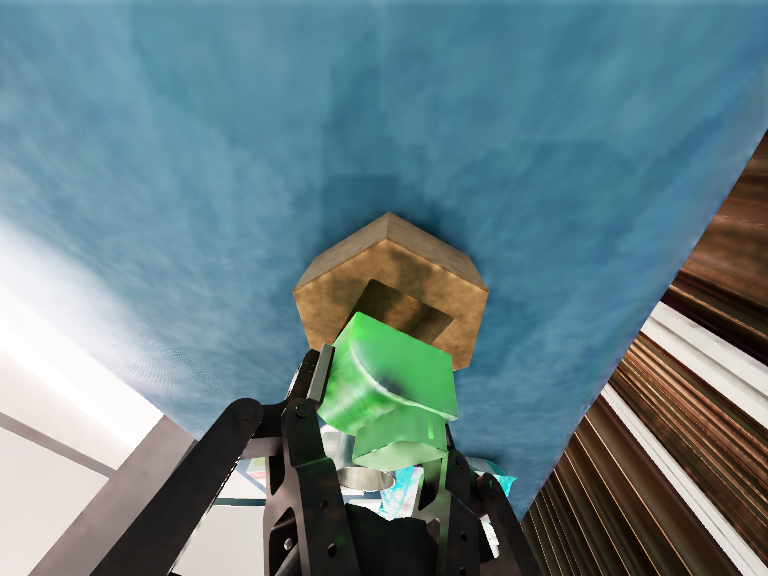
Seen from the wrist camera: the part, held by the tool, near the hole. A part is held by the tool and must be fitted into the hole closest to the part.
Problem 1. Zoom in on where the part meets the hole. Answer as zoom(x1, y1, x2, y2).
zoom(250, 200, 530, 480)
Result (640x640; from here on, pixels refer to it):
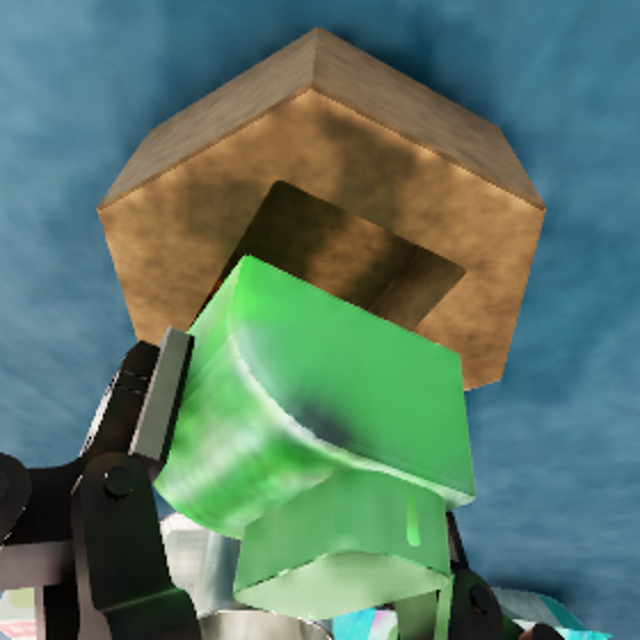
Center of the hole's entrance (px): (318, 303)
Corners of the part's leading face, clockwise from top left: (248, 250), (462, 351), (324, 442), (151, 376)
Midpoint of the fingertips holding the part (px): (284, 406)
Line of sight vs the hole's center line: 45 degrees
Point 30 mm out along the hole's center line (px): (315, 384)
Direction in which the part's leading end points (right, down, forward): [0.11, -0.64, 0.76]
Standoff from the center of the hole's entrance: 21.6 mm
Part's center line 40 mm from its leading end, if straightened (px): (281, 515)
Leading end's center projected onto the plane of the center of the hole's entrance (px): (298, 309)
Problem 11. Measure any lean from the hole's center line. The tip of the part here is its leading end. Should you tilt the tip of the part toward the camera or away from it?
away
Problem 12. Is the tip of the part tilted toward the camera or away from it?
toward
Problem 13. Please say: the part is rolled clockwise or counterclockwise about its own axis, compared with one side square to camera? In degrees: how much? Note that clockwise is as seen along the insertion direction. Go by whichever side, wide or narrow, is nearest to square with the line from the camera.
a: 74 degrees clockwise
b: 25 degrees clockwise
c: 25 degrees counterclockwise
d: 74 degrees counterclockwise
b
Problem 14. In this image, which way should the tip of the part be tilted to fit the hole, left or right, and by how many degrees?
Left, 3 degrees
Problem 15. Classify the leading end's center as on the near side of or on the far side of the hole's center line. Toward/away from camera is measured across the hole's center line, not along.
Far side
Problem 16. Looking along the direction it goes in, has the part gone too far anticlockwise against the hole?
No
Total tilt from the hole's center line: 8 degrees
